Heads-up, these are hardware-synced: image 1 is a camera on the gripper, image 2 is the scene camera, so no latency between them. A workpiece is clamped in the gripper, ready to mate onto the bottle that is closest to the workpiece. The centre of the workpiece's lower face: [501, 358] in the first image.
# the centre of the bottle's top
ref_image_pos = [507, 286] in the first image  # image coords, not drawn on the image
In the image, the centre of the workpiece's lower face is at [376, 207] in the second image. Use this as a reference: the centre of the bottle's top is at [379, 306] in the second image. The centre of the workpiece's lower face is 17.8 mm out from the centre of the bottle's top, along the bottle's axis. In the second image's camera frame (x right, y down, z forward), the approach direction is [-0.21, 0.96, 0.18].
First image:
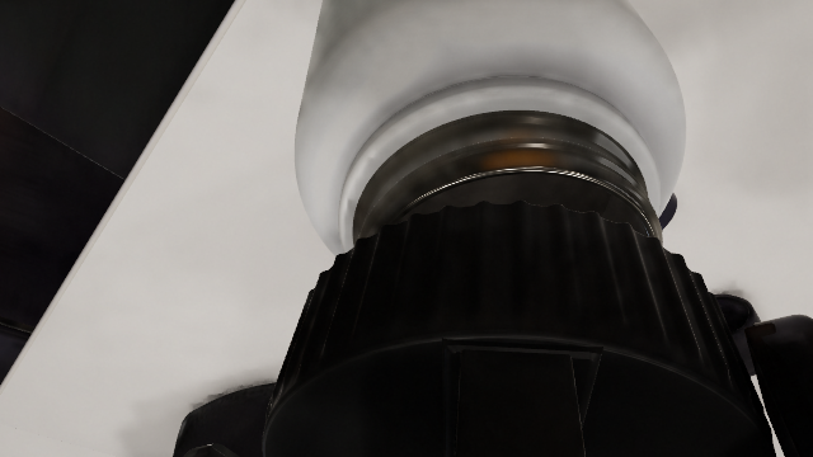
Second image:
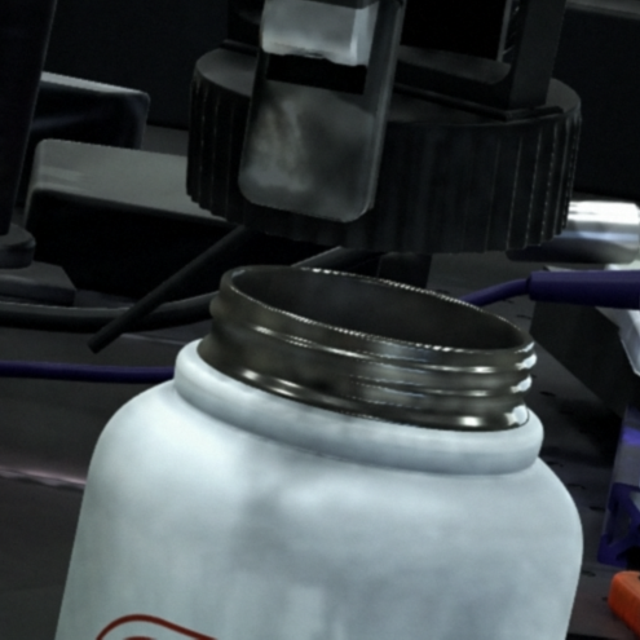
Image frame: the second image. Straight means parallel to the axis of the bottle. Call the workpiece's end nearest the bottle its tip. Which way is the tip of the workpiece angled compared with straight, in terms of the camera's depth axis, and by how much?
Away from the camera, 4°

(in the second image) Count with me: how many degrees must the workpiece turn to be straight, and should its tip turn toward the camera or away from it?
4 degrees, toward the camera.

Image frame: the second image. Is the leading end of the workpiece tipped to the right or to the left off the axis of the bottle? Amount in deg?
6° right

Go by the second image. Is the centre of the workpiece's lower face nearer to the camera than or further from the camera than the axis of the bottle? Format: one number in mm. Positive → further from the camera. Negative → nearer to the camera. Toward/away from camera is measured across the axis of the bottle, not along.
-1.5

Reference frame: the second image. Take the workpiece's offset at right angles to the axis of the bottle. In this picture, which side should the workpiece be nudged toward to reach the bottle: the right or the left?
It should be nudged toward the right.
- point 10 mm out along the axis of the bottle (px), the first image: [515, 328]
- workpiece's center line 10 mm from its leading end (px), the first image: [502, 410]
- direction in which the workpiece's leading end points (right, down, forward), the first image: [0.10, -0.65, 0.75]
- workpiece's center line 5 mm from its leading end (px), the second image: [379, 179]
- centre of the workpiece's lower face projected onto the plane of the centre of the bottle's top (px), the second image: [355, 303]
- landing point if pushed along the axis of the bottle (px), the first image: [488, 279]

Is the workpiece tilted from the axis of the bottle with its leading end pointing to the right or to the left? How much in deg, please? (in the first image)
6° right

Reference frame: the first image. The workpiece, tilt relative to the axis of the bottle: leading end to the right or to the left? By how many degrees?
6° right
